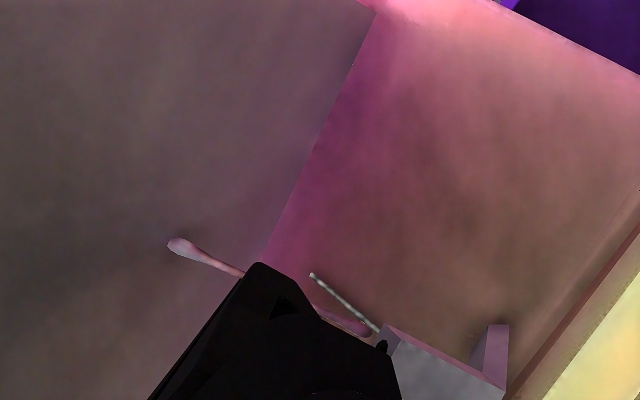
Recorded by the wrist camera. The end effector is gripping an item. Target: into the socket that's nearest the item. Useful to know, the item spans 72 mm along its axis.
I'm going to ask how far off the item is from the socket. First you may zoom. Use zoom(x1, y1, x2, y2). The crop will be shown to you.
zoom(300, 260, 420, 380)
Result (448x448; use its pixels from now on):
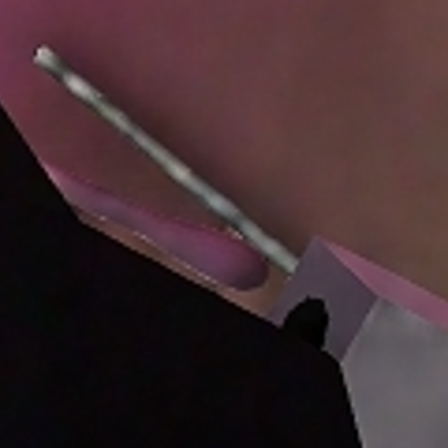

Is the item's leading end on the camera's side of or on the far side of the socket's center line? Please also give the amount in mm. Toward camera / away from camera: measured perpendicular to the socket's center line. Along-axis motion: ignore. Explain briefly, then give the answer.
Leading end at [264, 277], socket at [299, 341]
Gap along the axis ≈ 0.4 mm
Pushed straight in, it lands at [268, 279]
Its miss has a component of 53.5 px away from the camera
Scale that way ≈ 5.93 px/mm
Offset = 53.5 / 5.93 = 9.0 mm
=> Far side, 9.0 mm

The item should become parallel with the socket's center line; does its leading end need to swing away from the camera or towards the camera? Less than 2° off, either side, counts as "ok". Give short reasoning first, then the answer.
If it were straight, the item would be seen about 62° from end-on
It's seen about 51° from end-on
Its rear end leans 62 - 51 = 11° towards the camera, so its leading end points away from the camera
=> Towards

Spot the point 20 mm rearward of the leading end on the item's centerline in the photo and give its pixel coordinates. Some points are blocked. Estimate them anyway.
[84, 195]

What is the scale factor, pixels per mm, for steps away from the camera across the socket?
6.2

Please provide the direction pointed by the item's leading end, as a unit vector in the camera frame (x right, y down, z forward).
[0.76, 0.44, 0.48]

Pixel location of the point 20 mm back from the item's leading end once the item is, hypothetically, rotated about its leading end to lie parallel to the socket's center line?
[67, 179]
